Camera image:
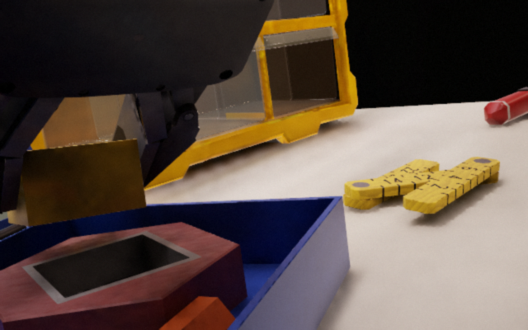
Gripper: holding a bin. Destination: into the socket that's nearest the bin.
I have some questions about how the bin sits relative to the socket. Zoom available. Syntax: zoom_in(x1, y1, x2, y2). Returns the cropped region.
zoom_in(0, 10, 320, 330)
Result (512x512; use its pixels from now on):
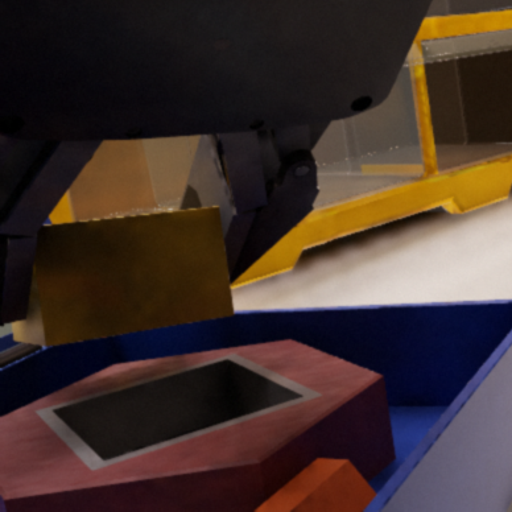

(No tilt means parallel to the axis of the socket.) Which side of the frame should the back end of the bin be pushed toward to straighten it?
Left

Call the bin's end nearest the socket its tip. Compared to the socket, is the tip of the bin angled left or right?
Left.

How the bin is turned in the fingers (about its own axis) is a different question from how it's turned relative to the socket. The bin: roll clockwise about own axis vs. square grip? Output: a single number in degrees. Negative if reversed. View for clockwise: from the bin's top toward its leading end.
0

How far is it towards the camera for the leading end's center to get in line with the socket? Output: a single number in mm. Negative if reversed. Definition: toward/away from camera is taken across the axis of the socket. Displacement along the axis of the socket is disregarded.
21.1

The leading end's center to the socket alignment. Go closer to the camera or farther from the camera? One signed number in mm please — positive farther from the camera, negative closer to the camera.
-21.1

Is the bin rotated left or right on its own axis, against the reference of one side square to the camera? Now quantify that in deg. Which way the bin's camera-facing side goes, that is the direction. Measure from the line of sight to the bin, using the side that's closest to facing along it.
14° right

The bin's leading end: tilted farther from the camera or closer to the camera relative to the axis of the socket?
Closer

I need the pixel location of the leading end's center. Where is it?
[121, 328]

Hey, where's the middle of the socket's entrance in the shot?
[173, 403]

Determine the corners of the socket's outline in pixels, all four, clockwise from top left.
[51, 410], [227, 359], [303, 396], [103, 461]

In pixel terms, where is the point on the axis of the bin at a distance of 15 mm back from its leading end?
[113, 272]

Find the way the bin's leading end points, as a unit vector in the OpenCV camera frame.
[0.13, 0.99, 0.02]

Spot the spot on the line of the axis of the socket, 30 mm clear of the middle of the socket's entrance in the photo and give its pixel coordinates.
[151, 286]

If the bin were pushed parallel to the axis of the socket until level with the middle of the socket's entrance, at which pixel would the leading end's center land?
[132, 388]

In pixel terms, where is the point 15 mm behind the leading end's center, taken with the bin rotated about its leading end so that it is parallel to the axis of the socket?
[110, 273]
